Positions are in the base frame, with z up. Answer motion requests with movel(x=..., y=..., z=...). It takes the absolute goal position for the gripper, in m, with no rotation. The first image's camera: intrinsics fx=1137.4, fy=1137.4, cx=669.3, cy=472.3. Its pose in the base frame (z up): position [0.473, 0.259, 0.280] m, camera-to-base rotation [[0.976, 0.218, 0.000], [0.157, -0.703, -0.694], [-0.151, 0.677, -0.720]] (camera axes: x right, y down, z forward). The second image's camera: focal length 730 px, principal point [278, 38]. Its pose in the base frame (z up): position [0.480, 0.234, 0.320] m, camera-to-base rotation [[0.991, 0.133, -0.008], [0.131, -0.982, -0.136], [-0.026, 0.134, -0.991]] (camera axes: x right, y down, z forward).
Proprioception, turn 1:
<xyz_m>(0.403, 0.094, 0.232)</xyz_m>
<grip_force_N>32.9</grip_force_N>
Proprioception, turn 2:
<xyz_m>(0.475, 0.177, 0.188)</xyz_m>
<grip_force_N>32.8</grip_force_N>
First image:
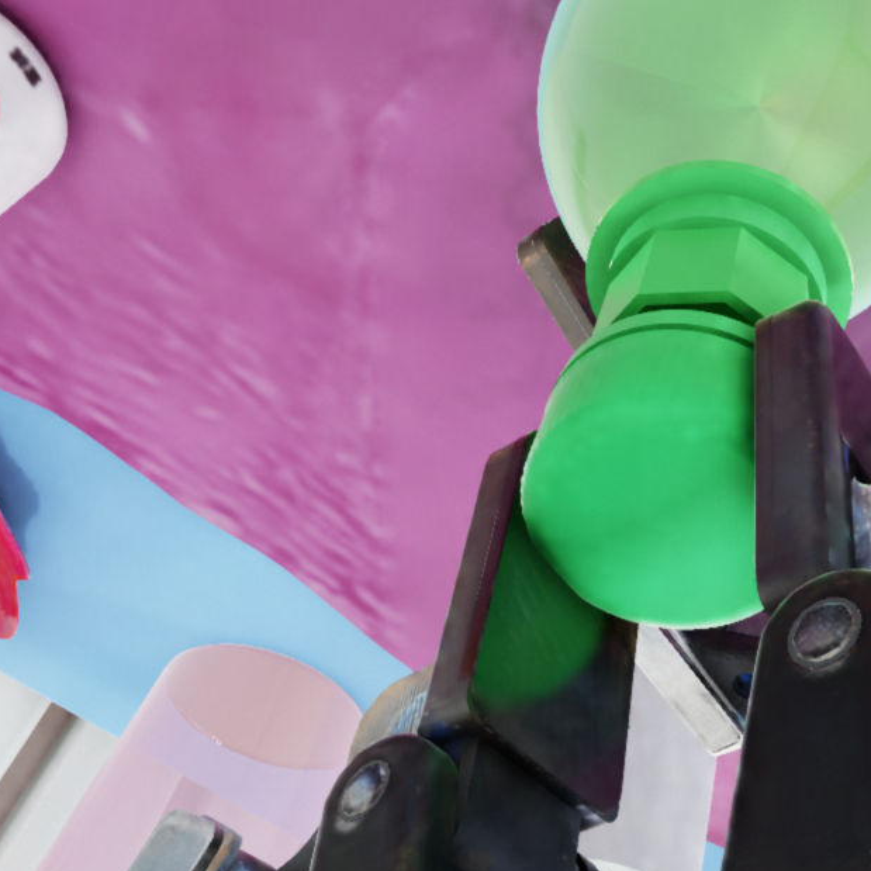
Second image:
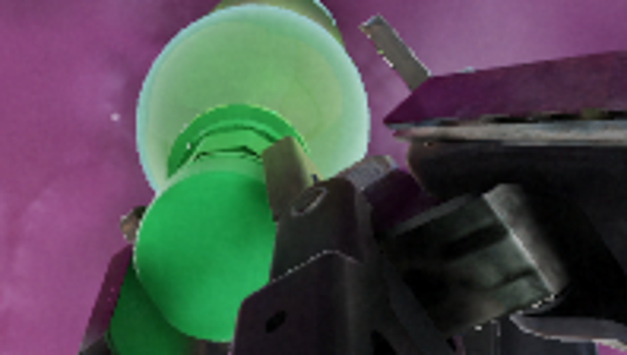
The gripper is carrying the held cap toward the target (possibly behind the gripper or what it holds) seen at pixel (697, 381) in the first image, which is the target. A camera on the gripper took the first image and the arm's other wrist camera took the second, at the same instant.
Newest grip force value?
32.8 N

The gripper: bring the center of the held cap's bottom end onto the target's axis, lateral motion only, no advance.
movel(x=0.475, y=0.180, z=0.188)

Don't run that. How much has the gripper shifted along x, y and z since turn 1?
(0.072, 0.083, -0.044)
